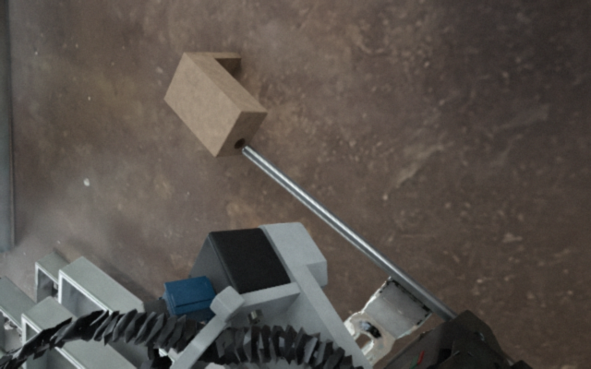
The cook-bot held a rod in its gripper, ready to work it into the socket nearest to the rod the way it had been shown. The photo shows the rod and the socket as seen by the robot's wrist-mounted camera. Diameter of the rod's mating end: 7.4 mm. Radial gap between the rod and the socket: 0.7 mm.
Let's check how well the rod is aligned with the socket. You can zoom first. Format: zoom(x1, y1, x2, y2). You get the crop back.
zoom(190, 100, 290, 200)
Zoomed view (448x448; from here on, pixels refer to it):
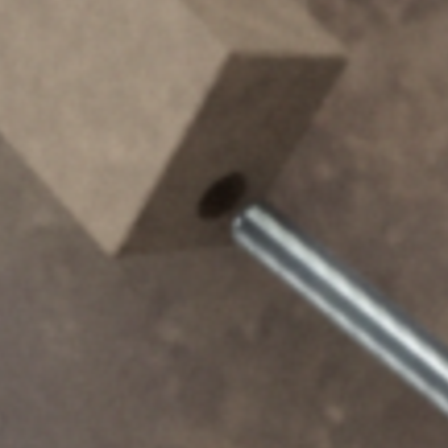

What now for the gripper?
Tilt the rod's back end 7° left and 4° towards the camera, pivoting on its leading end. Move the rod 3 mm towards the camera. Then guide it straight in.

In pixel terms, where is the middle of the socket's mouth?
[223, 196]

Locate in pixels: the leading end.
[246, 216]

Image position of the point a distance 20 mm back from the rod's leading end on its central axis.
[350, 301]

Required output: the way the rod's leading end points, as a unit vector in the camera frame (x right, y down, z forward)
[-0.75, -0.61, 0.24]

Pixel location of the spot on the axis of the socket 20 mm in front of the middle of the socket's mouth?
[312, 291]

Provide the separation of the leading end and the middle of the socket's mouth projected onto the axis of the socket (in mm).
3

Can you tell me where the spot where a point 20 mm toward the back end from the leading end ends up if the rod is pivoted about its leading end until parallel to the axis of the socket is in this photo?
[335, 311]

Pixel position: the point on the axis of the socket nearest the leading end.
[236, 210]

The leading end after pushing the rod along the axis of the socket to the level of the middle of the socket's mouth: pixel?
[232, 202]
